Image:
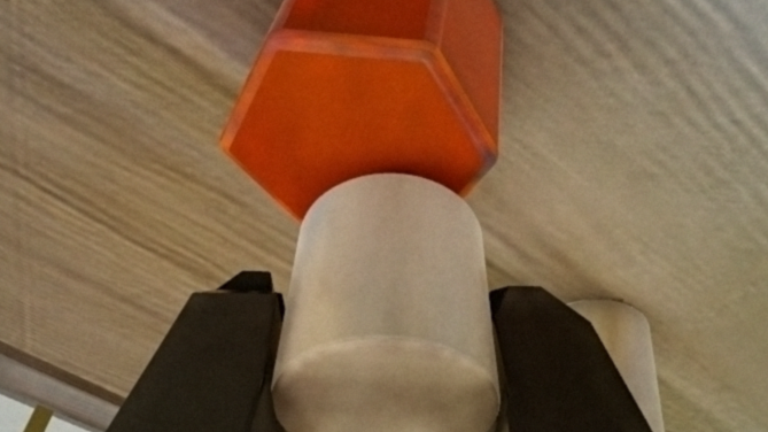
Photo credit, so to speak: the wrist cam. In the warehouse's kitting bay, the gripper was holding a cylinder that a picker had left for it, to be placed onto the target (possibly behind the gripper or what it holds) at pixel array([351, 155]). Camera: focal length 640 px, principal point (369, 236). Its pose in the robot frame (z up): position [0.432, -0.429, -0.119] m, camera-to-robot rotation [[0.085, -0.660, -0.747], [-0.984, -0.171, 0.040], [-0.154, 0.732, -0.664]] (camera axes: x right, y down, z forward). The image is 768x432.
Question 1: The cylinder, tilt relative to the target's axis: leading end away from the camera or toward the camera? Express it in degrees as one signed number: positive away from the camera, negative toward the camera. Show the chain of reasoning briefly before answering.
If it were straight, the cylinder would be seen about 49° from end-on
It's seen about 44° from end-on
Its rear end leans 49 - 44 = 5° toward the camera, so its leading end points away from the camera
So: 5
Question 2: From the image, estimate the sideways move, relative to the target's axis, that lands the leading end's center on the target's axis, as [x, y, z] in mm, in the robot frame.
[13.0, 7.8, 0.0]
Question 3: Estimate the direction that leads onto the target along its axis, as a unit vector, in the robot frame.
[0.00, 0.00, -1.00]
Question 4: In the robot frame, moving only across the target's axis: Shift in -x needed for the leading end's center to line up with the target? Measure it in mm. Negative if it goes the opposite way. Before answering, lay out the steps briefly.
Move right ≈ -8.7 mm, along [-0.07, -1.00, 0.00]
Move away from the camera ≈ -12.4 mm, along [-1.00, 0.07, 0.00]
x: -8.7 × -0.07 + -12.4 × -1.0 = 13.0 mm
So: -13.0
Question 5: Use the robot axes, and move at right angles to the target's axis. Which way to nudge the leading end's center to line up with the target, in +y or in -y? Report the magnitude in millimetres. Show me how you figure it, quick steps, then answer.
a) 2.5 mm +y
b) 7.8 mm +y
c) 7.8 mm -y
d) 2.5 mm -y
Move right ≈ -8.7 mm, along [-0.07, -1.00, 0.00]
Move away from the camera ≈ -12.4 mm, along [-1.00, 0.07, 0.00]
y: -8.7 × -1.0 + -12.4 × 0.07 = 7.8 mm
So: b
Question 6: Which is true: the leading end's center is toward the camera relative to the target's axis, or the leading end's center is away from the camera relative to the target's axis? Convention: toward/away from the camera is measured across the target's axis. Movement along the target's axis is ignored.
Away
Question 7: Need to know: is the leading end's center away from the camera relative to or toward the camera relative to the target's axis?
Away
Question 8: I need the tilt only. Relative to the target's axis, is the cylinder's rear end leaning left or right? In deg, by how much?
Right, 6°
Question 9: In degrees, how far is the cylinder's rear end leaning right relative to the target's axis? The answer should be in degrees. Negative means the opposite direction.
6
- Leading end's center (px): (390, 243)
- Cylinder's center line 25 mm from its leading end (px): (387, 376)
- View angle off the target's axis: 42°
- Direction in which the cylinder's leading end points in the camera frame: [0.04, -0.69, 0.73]
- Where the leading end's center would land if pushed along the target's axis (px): (393, 222)
